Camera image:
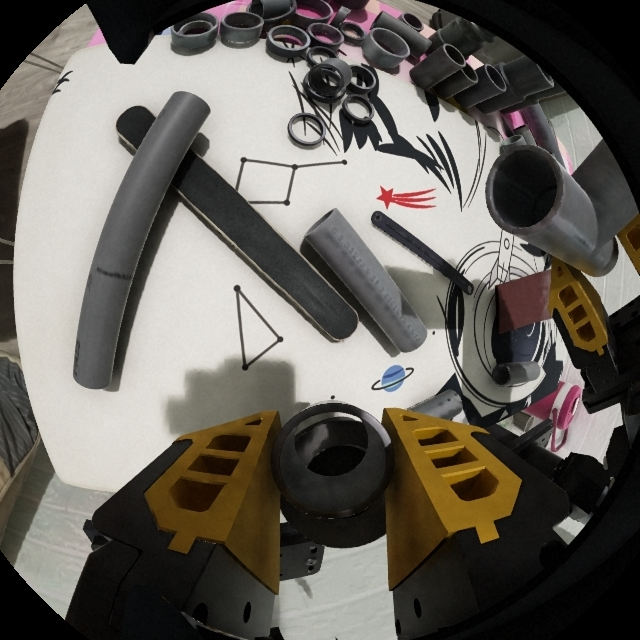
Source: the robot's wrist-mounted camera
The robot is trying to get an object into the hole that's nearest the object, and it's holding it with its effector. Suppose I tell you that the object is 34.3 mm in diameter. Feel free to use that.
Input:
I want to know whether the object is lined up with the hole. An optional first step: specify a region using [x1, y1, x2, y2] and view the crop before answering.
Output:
[190, 310, 450, 570]
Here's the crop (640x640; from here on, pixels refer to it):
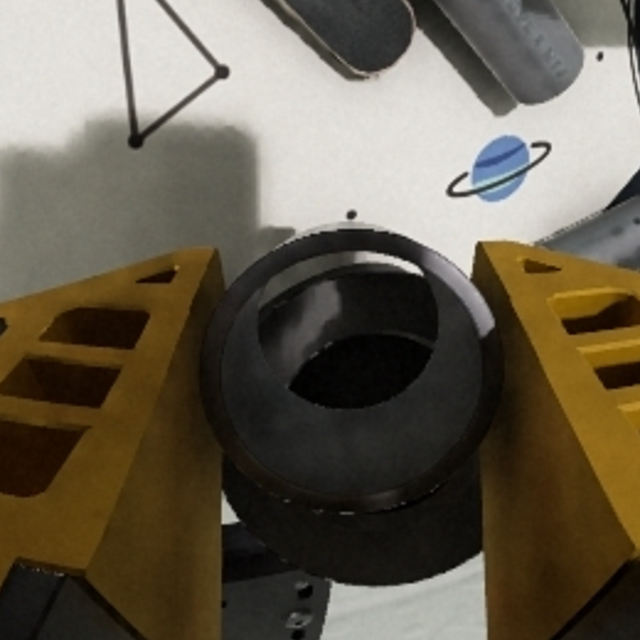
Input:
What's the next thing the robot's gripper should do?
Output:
Tilt the object's rear end 13° up in the image, pivoting on its leading end. Shift the object 6.0 mm right and 19.4 mm down in the image. Then push it straight in.
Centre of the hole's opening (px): [381, 432]
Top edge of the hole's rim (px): [380, 330]
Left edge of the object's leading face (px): [241, 324]
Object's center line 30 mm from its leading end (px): [352, 368]
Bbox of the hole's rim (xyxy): [273, 330, 488, 532]
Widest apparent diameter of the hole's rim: 216 px
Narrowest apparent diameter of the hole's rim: 200 px
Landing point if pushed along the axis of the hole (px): [346, 328]
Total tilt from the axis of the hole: 13°
